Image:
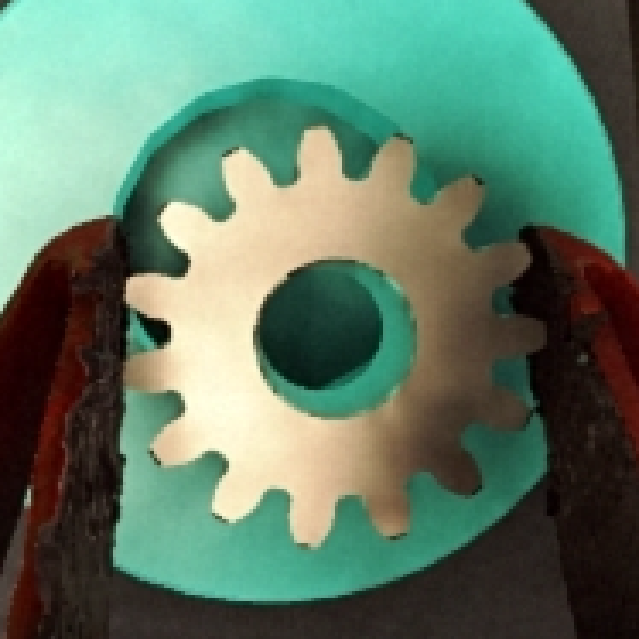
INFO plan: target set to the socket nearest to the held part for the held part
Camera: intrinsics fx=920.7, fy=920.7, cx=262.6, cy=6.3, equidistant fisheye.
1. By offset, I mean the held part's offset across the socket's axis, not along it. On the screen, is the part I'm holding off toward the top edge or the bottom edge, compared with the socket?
bottom

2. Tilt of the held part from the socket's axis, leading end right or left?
Right

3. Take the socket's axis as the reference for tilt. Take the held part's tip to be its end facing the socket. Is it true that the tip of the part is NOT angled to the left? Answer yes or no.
yes
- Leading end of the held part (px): [320, 329]
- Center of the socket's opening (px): [281, 243]
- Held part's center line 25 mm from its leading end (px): [335, 339]
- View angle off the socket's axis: 6°
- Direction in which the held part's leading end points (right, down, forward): [0.00, 0.31, 0.95]
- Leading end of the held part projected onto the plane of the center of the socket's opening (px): [314, 327]
